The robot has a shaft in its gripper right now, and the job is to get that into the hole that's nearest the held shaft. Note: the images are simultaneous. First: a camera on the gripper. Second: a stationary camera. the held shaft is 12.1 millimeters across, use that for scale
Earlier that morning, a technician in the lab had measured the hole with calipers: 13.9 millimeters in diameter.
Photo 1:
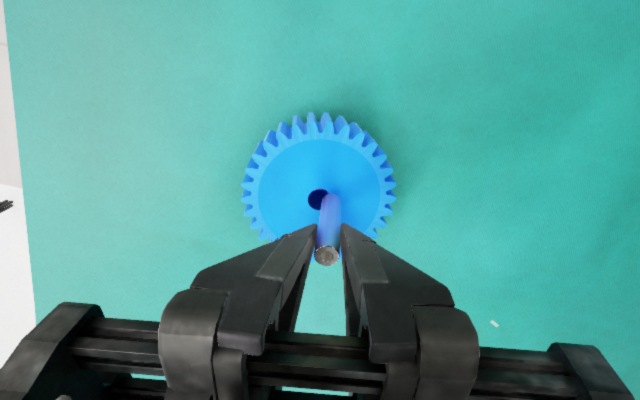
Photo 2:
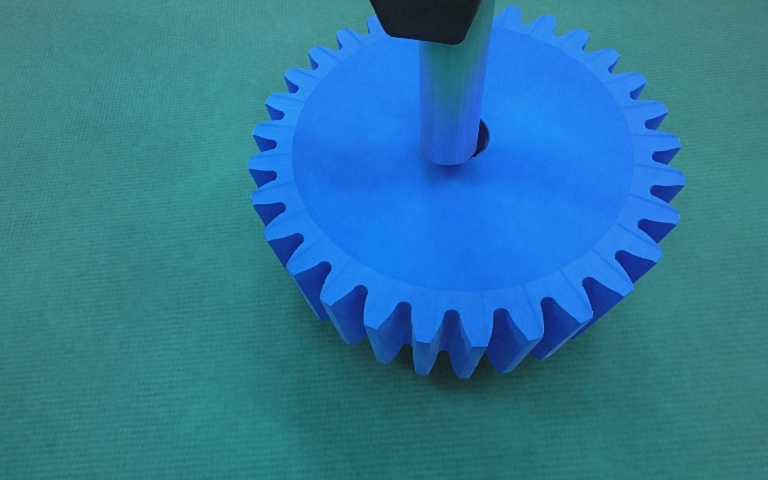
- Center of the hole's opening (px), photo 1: (319, 199)
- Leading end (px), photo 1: (331, 202)
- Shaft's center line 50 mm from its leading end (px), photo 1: (327, 252)
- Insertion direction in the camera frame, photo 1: [-0.05, -0.42, 0.91]
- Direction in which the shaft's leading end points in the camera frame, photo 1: [0.08, -0.47, 0.88]
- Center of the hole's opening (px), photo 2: (456, 134)
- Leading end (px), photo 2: (447, 146)
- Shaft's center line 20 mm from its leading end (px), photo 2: (452, 62)
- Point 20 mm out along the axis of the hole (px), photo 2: (464, 64)
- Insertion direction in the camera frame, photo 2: [0.07, 0.46, 0.89]
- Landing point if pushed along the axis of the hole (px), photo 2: (446, 158)
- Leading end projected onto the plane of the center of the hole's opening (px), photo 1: (331, 199)

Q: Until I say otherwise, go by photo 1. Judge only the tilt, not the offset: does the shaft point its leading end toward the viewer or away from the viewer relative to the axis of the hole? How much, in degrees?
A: Toward, 2 deg

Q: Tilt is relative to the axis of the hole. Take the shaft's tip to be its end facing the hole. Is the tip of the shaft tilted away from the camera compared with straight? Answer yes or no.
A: no

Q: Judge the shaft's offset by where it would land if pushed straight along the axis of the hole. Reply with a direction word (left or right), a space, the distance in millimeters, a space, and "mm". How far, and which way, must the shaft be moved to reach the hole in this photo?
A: left 7.1 mm

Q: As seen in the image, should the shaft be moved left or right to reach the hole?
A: Left

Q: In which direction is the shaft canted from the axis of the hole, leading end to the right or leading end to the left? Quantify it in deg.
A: Right, 8 deg

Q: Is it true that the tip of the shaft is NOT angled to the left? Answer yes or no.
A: yes

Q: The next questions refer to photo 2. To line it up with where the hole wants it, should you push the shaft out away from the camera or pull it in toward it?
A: Push out

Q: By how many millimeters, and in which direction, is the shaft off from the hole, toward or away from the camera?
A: 7.0 mm toward the camera
